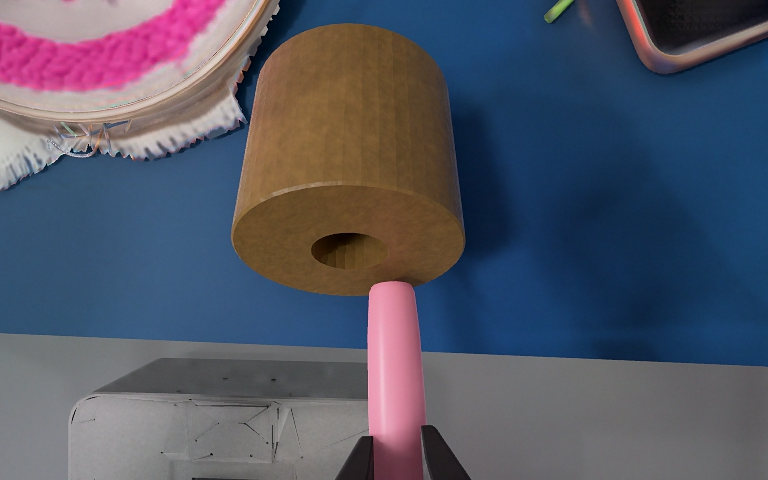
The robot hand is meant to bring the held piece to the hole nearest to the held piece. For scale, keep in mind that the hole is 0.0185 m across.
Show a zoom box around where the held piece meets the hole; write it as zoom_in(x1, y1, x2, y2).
zoom_in(300, 150, 600, 450)
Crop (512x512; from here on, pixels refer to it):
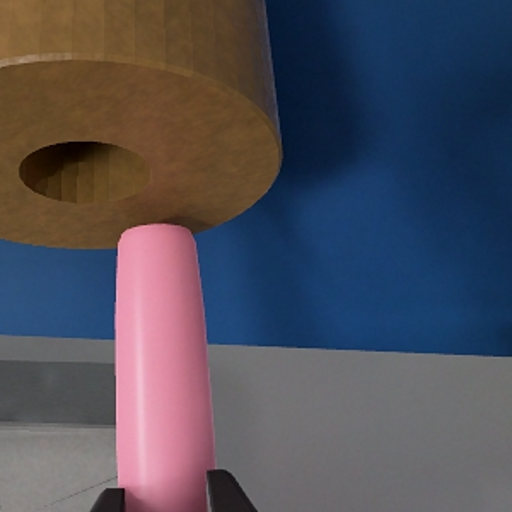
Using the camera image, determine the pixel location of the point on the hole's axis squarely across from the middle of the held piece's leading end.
x=84, y=198
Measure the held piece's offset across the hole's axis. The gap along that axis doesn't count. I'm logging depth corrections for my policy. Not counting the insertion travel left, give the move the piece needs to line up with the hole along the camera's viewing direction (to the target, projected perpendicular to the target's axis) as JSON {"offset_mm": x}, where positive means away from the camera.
{"offset_mm": -12.4}
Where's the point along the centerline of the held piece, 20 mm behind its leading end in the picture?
x=162, y=369
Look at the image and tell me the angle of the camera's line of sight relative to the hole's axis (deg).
61.9
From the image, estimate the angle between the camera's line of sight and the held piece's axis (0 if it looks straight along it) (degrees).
74.0
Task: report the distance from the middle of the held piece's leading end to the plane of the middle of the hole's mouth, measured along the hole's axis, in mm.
3.7
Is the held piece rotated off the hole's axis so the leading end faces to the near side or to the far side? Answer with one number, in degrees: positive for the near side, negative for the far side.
7.6
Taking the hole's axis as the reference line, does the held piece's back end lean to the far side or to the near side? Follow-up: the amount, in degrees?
7.6° to the far side
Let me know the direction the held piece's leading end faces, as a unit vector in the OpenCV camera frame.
[-0.04, -0.93, 0.37]
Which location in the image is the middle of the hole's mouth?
x=85, y=174
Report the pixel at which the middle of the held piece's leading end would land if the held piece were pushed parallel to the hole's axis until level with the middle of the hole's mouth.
x=155, y=212
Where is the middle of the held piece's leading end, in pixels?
x=156, y=234
